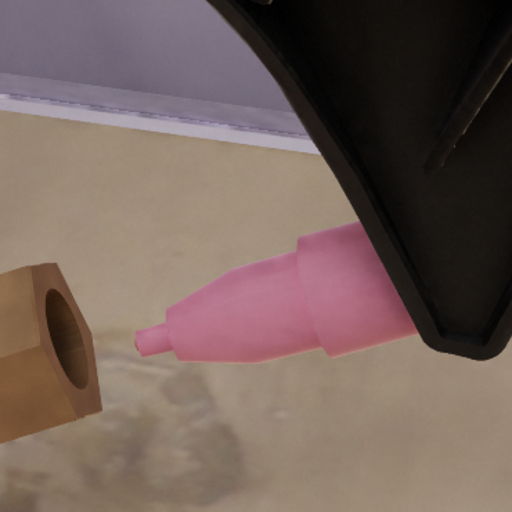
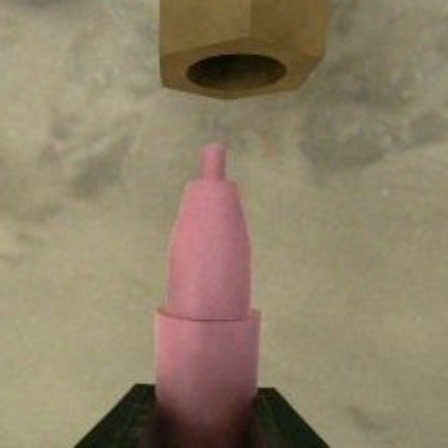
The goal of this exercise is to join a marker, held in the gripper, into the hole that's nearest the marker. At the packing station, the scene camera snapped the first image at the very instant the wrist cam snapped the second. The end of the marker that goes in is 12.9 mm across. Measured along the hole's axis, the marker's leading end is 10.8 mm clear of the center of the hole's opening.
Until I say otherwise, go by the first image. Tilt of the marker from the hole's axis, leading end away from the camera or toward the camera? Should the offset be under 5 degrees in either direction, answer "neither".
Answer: neither
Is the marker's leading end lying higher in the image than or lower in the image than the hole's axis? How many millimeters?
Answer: lower, 4.3 mm
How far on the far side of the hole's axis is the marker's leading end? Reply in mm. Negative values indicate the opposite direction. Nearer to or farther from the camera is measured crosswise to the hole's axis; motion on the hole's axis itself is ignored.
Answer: -1.3
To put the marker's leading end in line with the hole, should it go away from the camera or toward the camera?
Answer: away
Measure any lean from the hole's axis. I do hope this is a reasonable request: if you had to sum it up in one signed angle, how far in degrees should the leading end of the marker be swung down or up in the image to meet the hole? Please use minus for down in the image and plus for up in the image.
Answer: -3°
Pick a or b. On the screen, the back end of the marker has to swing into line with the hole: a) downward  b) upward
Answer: b
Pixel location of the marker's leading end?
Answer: [134, 345]
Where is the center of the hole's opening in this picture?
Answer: [67, 339]
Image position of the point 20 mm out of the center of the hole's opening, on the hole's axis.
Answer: [180, 302]
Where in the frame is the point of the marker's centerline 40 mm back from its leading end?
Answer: [371, 282]
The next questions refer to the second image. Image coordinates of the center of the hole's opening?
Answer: [235, 74]
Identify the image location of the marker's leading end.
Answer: [213, 142]
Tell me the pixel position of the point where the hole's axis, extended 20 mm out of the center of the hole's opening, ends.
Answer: [232, 192]
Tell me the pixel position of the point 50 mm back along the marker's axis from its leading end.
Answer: [205, 406]
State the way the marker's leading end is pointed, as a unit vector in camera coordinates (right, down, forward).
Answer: [0.02, -0.99, -0.15]
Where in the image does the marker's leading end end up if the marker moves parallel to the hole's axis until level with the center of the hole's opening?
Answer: [215, 80]
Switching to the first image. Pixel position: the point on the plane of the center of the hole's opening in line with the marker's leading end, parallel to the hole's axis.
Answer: [72, 365]
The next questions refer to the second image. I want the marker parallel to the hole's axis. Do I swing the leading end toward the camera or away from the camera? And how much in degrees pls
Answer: away, 3 degrees
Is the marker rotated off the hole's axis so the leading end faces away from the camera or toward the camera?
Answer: toward
